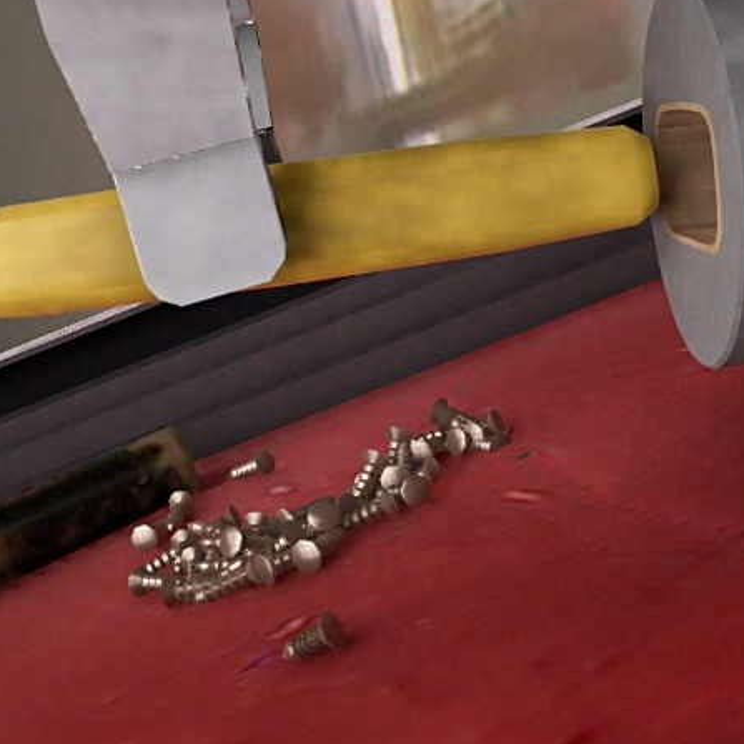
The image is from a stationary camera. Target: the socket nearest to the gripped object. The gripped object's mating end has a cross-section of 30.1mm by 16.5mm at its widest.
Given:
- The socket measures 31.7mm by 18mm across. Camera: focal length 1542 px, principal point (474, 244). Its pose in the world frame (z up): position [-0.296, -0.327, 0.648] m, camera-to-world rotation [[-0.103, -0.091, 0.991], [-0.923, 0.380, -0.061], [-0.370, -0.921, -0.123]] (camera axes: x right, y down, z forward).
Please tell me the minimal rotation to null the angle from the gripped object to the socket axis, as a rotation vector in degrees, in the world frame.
[3, 0, 0]

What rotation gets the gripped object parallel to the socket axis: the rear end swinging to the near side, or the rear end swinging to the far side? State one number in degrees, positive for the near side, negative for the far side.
0.7

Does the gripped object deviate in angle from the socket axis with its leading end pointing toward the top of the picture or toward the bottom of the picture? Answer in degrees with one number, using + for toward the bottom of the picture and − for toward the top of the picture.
-2.6

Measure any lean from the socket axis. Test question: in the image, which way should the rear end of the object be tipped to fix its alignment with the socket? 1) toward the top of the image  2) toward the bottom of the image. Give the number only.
1

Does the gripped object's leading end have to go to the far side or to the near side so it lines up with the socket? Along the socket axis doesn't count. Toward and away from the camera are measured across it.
Near side

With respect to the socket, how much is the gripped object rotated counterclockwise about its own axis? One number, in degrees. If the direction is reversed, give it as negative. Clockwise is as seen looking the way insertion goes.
6.9

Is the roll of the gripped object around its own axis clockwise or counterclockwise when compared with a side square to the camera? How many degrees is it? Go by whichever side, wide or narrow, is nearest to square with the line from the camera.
2.4° counterclockwise

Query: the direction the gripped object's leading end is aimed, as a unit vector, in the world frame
[-0.01, -0.97, -0.24]
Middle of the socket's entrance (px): (685, 174)
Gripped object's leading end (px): (641, 176)
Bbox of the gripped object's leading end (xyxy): [623, 130, 661, 218]
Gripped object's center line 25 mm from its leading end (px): (473, 201)
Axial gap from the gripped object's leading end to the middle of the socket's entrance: 3.4 mm
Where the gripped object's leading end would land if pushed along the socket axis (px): (664, 173)
